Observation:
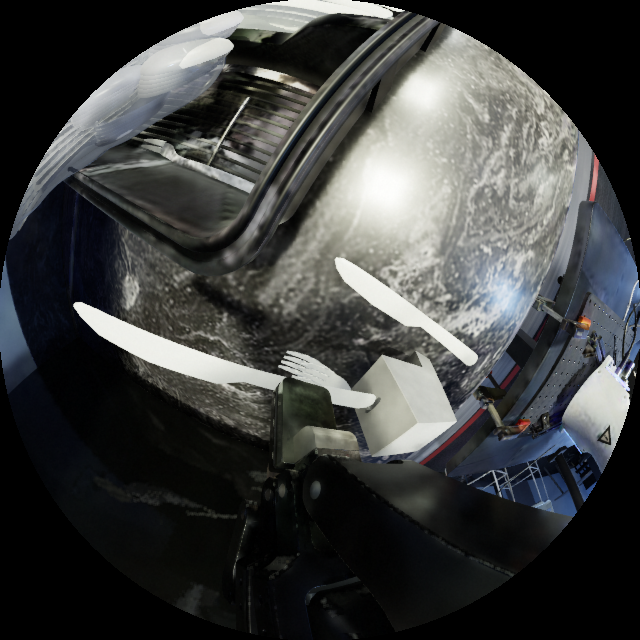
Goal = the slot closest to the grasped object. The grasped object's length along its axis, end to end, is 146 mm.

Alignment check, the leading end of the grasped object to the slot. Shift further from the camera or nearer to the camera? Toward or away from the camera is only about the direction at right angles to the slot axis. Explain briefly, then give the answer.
Leading end at (372, 402), slot at (372, 405)
Gap along the axis ≈ 2.8 mm
Pushed straight in, it lands at (376, 403)
Its miss has a component of 2.9 px nearer to the camera
Scale that way ≈ 1.26 px/mm
Offset = 2.9 / 1.26 = 2.3 mm
=> Further

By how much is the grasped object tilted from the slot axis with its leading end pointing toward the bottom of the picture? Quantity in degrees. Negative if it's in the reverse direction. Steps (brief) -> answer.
Leading end at (372, 402)
50 mm back along its center line: (287, 387)
If it were straight, that would be at (286, 388)
The difference has a component of 0.9 px toward the top of the picture
At about 2.33 px/mm, that's 0.9 / 2.33 = 0.4 mm
Its back end leans asin(0.4 / 50) = 0° that way
=> 0

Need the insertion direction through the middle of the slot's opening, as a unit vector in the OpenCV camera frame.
[0.85, 0.31, 0.43]

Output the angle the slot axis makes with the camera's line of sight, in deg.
46

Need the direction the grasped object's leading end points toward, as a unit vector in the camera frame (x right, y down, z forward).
[0.84, 0.32, 0.43]
